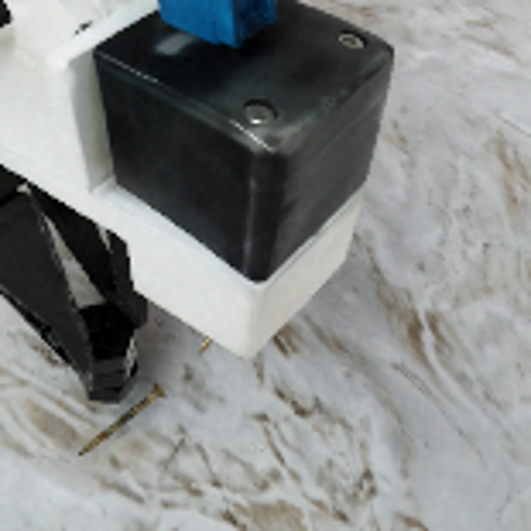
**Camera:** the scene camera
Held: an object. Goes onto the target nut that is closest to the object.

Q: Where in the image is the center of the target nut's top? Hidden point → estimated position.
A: x=102, y=348
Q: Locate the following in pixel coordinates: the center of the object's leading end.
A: x=101, y=346
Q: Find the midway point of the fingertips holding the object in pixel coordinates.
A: x=104, y=340
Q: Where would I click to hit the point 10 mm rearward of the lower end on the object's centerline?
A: x=101, y=333
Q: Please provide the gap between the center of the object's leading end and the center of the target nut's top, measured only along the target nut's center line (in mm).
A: 2.5 mm
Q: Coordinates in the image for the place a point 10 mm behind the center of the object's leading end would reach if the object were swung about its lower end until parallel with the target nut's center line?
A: x=100, y=331
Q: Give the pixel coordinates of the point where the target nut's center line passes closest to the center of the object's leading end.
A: x=102, y=344
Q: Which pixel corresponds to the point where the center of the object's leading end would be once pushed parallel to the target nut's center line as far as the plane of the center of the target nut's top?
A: x=101, y=349
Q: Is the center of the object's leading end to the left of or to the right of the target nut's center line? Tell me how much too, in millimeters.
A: left, 0.4 mm
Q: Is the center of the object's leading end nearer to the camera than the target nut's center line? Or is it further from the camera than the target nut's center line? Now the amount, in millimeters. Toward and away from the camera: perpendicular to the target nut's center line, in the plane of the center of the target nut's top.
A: nearer, 0.6 mm
